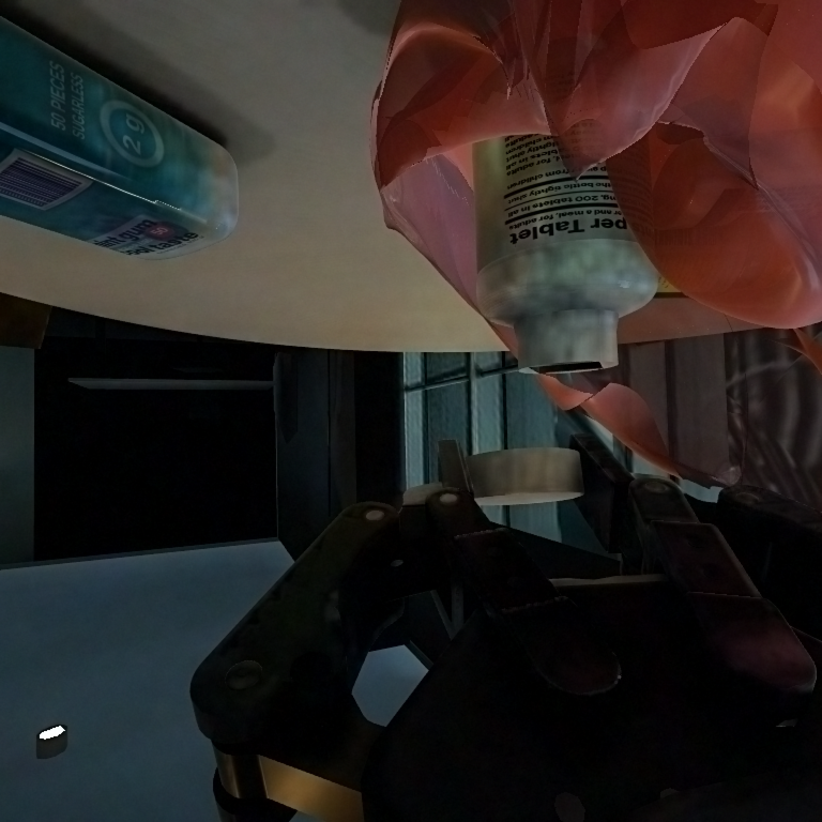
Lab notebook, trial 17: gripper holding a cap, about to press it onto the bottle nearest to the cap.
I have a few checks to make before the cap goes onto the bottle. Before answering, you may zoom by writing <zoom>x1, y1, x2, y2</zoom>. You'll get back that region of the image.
<zoom>400, 270, 800, 670</zoom>
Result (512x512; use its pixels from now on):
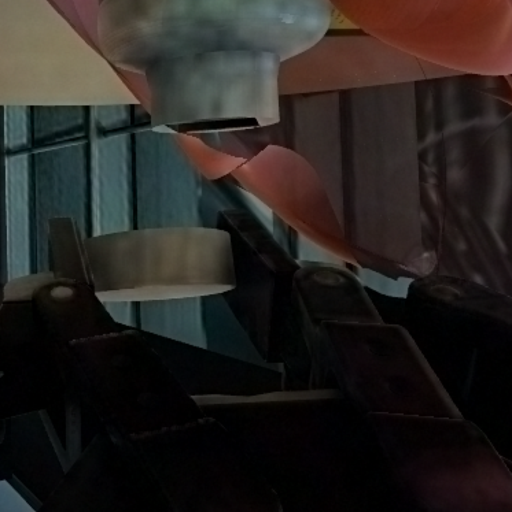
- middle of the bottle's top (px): (213, 125)
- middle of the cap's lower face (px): (148, 242)
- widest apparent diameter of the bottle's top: 128 px
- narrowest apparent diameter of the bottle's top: 14 px
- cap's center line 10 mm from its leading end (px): (152, 282)
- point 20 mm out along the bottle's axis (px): (217, 204)
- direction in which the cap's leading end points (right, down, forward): [-0.05, -0.96, 0.27]
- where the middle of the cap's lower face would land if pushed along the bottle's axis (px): (143, 128)
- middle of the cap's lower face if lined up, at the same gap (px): (219, 240)
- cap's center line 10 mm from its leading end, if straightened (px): (150, 282)

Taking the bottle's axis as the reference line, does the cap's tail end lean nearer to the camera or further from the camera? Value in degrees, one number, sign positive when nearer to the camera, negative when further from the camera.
12

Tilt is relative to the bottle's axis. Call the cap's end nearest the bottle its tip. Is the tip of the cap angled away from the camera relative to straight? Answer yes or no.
yes

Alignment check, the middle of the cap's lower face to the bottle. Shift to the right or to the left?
right

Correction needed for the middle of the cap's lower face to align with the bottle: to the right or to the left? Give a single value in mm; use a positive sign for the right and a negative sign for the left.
17
